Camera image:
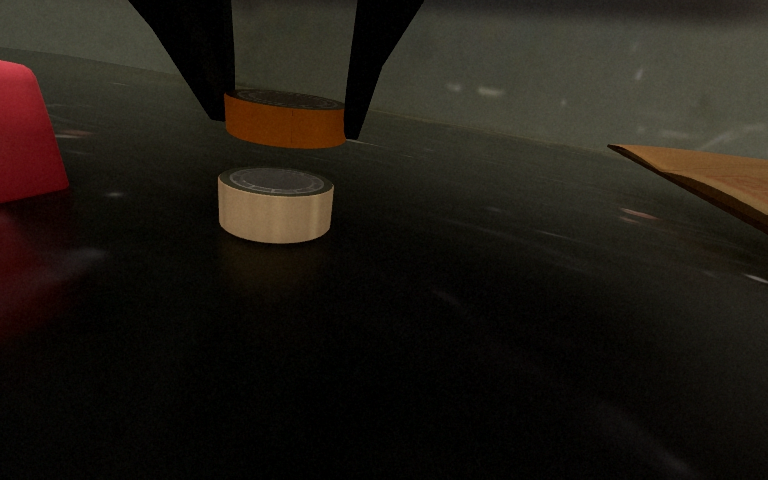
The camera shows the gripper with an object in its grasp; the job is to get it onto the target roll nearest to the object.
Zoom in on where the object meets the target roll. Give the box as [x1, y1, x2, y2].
[170, 0, 410, 240]
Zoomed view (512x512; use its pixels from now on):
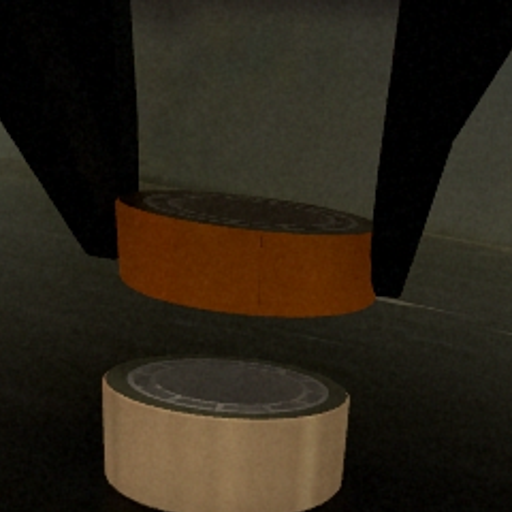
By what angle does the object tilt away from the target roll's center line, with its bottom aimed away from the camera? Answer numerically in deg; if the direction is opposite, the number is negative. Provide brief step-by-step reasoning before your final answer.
If it were straight, the object would be seen about 82° from end-on
It's seen about 78° from end-on
Its upper end leans 82 - 78 = 4° closer to the camera, so its bottom points farther from the camera
Answer: 4
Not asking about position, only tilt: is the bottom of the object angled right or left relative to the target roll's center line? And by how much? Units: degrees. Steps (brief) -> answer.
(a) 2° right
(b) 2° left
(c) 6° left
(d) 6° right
Bottom at (253, 285)
10 mm back along its center line: (254, 224)
If it were straight, that would be at (255, 224)
The difference has a component of 1.7 px left
At about 6.18 px/mm, that's 1.7 / 6.18 = 0.3 mm
Its upper end leans asin(0.3 / 10) = 2° that way, so its bottom points right
Answer: a
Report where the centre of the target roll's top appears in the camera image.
(231, 383)
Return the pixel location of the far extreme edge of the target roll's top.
(233, 355)
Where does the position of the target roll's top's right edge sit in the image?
(350, 393)
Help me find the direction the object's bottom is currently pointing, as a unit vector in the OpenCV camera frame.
[-0.14, 0.88, 0.45]
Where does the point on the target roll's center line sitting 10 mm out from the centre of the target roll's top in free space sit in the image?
(233, 327)
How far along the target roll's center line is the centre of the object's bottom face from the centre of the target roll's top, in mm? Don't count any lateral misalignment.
17.1 mm
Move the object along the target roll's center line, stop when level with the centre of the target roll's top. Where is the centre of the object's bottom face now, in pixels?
(248, 381)
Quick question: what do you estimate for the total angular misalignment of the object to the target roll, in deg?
4°
